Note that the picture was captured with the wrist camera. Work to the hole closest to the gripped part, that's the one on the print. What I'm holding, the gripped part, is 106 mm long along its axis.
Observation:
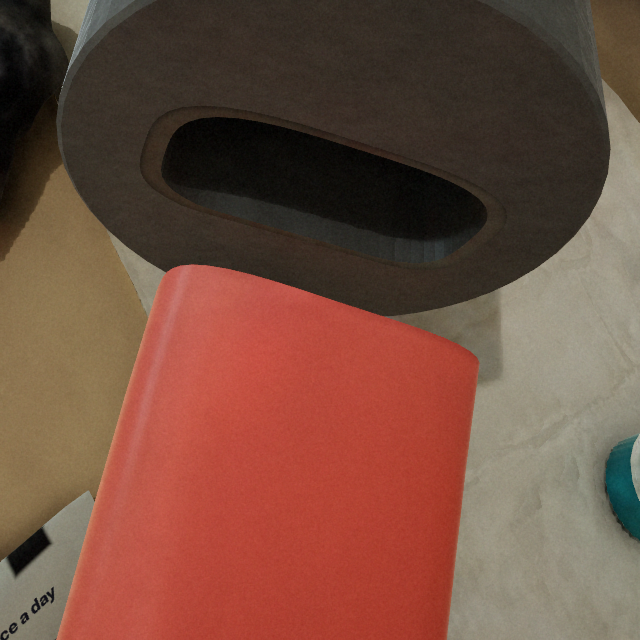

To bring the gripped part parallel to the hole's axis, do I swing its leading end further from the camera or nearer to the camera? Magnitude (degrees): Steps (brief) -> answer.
If it were straight, the gripped part would be seen about 63° from end-on
It's seen about 63° from end-on
Its back end leans 63 - 63 = 0°
Answer: 0°
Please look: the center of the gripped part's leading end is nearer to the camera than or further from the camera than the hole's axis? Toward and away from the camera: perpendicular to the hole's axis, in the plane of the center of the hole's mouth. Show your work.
Leading end at (321, 330), hole at (328, 196)
Gap along the axis ≈ 16.3 mm
Pushed straight in, it lands at (329, 224)
Its miss has a component of 28.4 px further from the camera
Scale that way ≈ 4.43 px/mm
Offset = 28.4 / 4.43 = 6.4 mm
Answer: further
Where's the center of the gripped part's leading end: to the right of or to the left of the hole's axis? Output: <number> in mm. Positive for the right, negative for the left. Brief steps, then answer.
Leading end at (321, 330), hole at (328, 196)
Gap along the axis ≈ 16.3 mm
Pushed straight in, it lands at (329, 224)
Its miss has a component of 3.0 px to the right
Scale that way ≈ 7.46 px/mm
Offset = 3.0 / 7.46 = 0.4 mm
Answer: 0.4
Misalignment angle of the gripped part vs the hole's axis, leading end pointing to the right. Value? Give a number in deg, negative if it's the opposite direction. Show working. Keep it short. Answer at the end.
Leading end at (321, 330)
30 mm back along its center line: (273, 571)
If it were straight, that would be at (302, 575)
The difference has a component of 28.7 px to the left
At about 9.19 px/mm, that's 28.7 / 9.19 = 3.1 mm
Its back end leans asin(3.1 / 30) = 6° that way, so its leading end points to the right
Answer: 6
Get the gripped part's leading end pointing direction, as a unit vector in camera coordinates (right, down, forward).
[0.17, -0.87, 0.46]
